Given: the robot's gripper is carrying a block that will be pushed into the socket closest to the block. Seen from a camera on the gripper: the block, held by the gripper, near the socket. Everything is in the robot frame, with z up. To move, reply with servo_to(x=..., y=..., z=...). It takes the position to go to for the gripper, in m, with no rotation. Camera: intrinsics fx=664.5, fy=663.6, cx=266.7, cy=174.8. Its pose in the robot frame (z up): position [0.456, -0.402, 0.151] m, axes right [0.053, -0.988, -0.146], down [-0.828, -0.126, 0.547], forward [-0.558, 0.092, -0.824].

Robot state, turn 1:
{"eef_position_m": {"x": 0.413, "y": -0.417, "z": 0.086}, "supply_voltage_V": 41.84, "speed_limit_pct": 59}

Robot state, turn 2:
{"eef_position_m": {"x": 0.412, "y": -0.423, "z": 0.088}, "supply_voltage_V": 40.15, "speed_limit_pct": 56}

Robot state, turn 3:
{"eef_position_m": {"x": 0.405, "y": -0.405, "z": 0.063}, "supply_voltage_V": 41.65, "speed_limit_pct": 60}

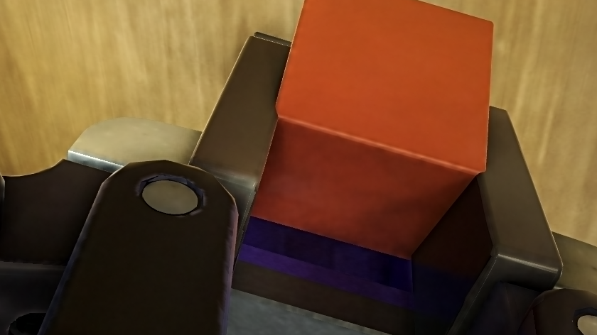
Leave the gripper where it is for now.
servo_to(x=0.405, y=-0.405, z=0.063)
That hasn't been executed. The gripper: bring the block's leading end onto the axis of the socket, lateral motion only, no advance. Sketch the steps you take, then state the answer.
Now at {"x": 0.405, "y": -0.405, "z": 0.063}
Move by {"x": 0.000, "y": 0.000, "z": -0.001}
x: 0.405 + 0.000 = 0.405
y: -0.405 + 0.000 = -0.405
z: 0.063 - 0.001 = 0.062
Answer: servo_to(x=0.405, y=-0.405, z=0.062)
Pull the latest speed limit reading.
60%
